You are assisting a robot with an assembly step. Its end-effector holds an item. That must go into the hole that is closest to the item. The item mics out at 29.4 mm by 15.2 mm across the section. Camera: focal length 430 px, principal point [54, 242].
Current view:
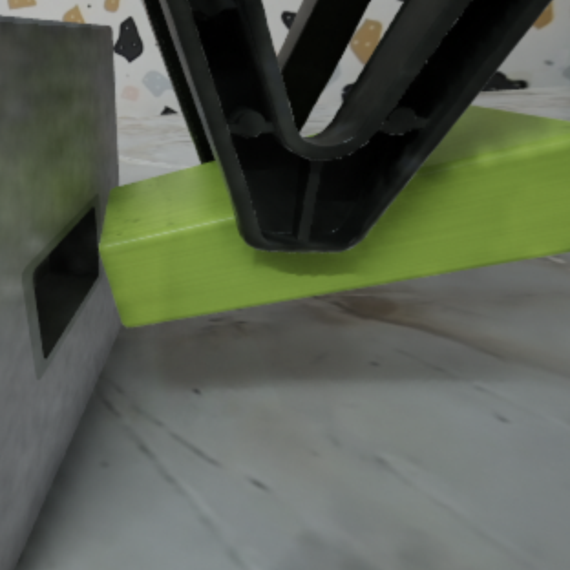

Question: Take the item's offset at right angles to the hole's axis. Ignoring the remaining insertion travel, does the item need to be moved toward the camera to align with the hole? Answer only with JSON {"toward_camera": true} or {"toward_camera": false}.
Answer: {"toward_camera": true}
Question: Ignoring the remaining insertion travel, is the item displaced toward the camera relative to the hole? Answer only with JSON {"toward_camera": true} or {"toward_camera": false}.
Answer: {"toward_camera": false}
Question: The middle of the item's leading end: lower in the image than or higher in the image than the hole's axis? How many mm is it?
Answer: Higher, 4.8 mm
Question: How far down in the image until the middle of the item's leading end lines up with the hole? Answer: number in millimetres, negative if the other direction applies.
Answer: 4.8
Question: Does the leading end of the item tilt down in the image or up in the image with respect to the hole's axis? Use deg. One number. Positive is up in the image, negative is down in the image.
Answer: -17
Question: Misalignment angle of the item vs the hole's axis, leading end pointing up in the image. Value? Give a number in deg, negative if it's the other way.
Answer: -17
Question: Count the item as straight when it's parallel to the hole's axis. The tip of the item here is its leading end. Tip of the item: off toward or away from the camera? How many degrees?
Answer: Toward, 5°
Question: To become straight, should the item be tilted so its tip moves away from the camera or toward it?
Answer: It should be tilted so its tip moves away from the camera.
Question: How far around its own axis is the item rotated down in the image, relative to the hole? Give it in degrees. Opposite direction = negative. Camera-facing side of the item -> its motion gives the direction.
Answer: 2
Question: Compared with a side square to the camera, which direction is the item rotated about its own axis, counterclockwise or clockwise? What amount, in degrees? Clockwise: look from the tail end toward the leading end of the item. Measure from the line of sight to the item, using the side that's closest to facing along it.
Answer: Counterclockwise, 23°
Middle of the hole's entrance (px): [72, 273]
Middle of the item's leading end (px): [114, 250]
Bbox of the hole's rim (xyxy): [31, 204, 99, 362]
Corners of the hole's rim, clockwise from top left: [94, 204], [99, 274], [44, 362], [31, 272]
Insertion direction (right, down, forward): [-0.92, -0.06, 0.38]
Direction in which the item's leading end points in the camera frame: [-0.93, 0.22, 0.28]
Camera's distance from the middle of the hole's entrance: 7.7 cm
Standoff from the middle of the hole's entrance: 6.5 mm
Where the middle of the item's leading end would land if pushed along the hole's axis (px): [80, 247]
